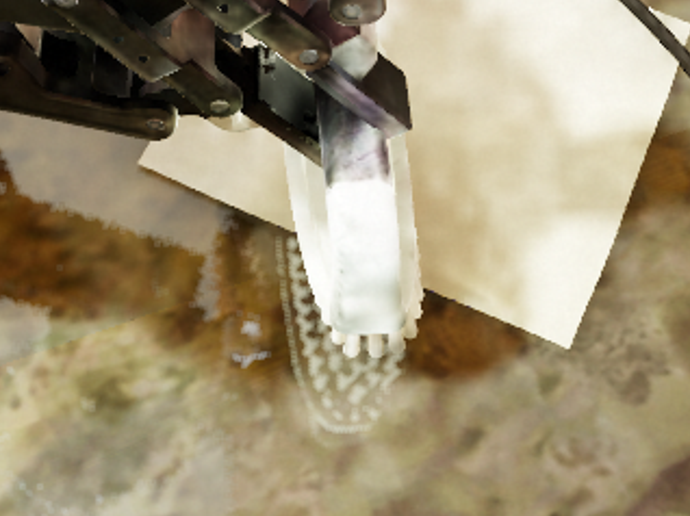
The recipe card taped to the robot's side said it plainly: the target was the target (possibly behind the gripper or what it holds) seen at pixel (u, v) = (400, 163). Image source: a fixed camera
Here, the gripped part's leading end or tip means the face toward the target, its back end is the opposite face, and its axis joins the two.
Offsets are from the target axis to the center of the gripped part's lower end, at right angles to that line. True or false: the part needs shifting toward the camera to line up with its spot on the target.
False
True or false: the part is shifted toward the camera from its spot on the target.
True
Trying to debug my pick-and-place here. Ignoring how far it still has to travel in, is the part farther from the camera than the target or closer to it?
Closer
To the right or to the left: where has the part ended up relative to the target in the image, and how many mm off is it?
To the left, 12.6 mm
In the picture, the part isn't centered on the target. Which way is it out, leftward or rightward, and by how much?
Leftward, 12.6 mm
